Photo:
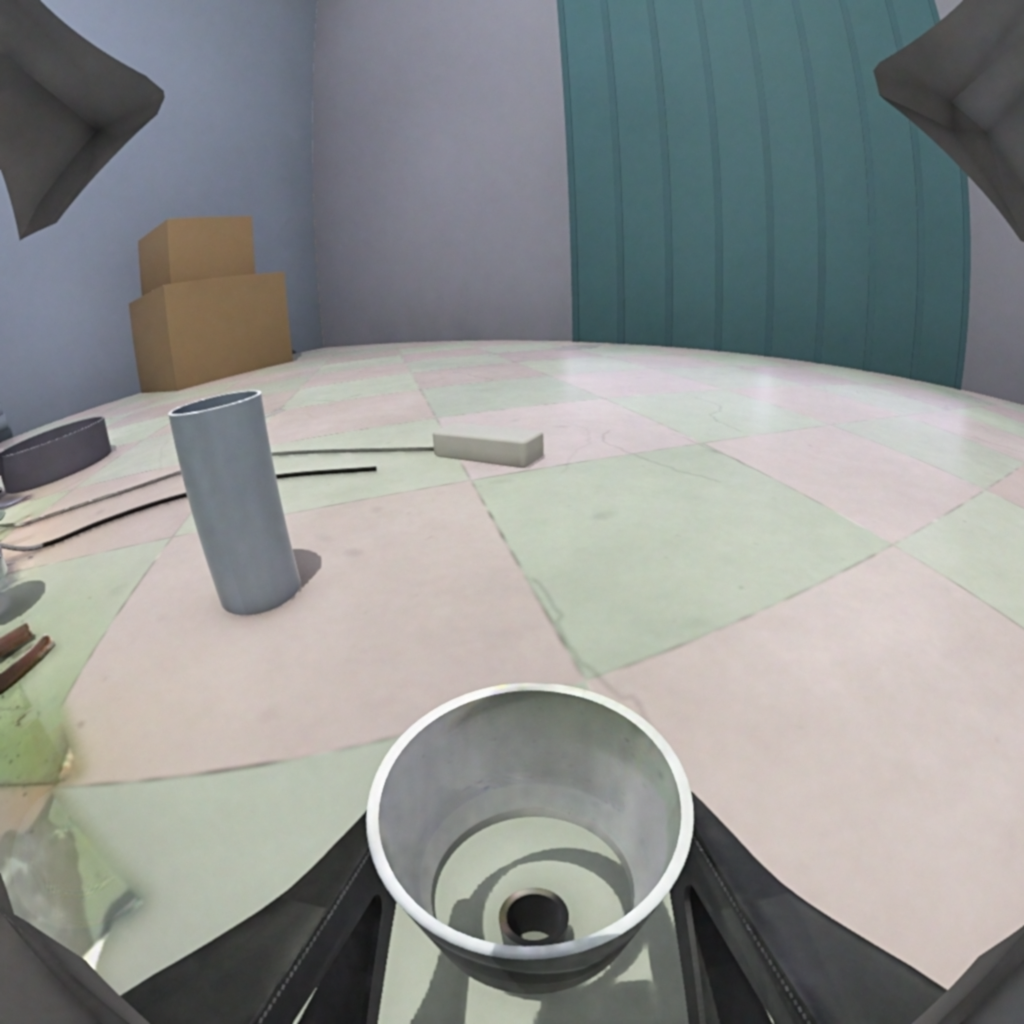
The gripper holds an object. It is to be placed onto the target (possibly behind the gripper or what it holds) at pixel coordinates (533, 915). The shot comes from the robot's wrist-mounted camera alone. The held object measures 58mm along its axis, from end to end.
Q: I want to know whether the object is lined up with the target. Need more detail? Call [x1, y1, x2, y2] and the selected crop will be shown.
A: [270, 644, 650, 1024]
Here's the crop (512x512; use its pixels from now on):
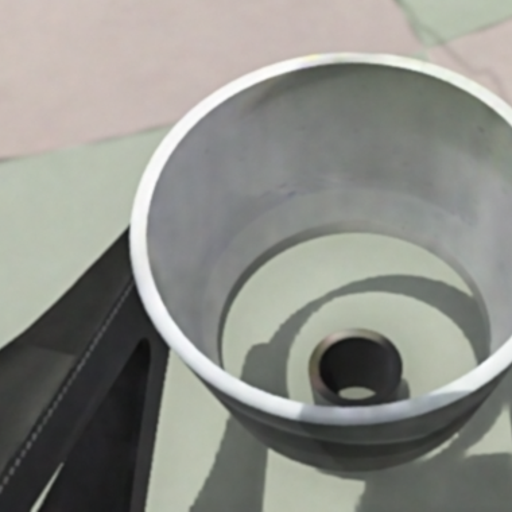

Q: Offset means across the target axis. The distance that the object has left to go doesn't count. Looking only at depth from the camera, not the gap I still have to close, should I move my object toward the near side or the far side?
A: Toward the near side.

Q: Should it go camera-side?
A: Yes.

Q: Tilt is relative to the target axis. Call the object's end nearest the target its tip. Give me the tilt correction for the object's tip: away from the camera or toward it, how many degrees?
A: Toward the camera, 5°

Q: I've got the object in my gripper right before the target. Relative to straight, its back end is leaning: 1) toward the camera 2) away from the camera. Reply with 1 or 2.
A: 1

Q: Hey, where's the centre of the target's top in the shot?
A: (355, 366)

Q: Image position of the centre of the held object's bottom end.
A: (354, 342)

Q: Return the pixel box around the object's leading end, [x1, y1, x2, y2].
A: [212, 225, 496, 471]

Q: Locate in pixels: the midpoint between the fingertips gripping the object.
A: (353, 238)

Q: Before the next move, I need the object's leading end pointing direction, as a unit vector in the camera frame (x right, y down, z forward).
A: [0.04, 0.87, 0.49]

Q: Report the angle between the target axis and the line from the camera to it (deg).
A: 20°

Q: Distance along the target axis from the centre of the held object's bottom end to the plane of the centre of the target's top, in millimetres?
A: 3.9 mm

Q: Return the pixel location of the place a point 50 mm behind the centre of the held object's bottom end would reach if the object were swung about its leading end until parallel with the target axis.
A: (351, 209)

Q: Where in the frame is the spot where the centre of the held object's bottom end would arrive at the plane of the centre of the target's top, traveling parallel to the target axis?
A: (354, 349)
